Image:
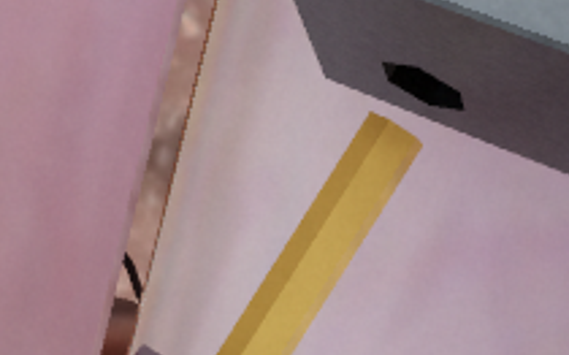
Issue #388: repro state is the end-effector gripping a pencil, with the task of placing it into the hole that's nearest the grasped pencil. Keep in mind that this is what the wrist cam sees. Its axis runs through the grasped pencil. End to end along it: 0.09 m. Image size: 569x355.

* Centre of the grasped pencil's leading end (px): (397, 128)
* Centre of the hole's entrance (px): (423, 86)
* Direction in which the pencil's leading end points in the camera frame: [0.54, -0.84, 0.08]
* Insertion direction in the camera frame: [0.49, -0.83, 0.28]
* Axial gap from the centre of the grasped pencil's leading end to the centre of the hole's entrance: 6 mm
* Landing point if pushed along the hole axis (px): (423, 76)
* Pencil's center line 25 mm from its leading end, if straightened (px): (283, 346)

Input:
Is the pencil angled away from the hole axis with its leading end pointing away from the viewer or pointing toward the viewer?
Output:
Toward

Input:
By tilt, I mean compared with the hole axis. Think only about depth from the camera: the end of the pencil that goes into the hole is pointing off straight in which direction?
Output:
Toward the camera

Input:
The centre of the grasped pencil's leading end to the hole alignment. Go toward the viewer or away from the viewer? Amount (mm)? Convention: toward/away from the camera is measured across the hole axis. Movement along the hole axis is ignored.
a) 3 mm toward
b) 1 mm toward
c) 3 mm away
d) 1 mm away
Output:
c

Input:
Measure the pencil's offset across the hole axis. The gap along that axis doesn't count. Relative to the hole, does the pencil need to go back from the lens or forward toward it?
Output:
Back from the lens, 3 mm.

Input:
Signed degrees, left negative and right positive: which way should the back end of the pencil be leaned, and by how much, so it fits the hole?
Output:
+4.7°

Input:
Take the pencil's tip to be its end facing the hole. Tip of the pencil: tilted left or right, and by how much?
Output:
Right by 4.7°
